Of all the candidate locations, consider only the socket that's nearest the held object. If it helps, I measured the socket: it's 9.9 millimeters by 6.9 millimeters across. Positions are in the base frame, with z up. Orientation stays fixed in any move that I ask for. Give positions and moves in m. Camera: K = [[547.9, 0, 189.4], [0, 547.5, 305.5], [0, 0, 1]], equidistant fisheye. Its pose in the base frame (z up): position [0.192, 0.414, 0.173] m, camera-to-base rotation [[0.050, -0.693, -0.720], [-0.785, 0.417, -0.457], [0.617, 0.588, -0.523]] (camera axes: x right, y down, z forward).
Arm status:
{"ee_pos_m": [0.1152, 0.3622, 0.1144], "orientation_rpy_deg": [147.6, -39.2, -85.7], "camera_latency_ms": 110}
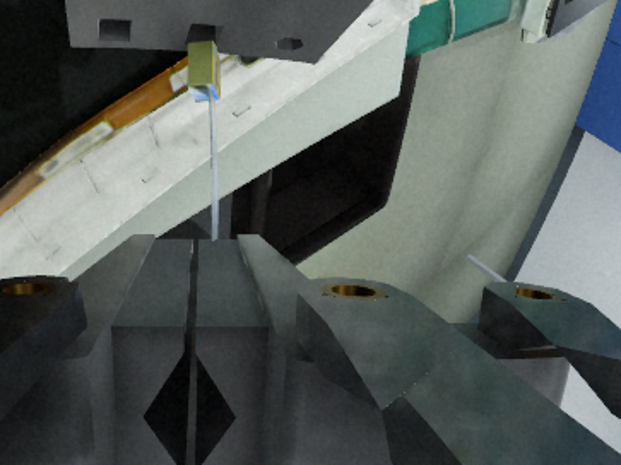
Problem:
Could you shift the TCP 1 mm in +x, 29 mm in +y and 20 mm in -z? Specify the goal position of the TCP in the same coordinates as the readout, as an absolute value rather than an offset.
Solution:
[0.1162, 0.3912, 0.0944]

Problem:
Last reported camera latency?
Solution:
110 ms

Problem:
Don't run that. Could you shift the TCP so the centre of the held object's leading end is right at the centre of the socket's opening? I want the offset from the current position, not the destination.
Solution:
[0.0046, 0.0027, 0.0026]
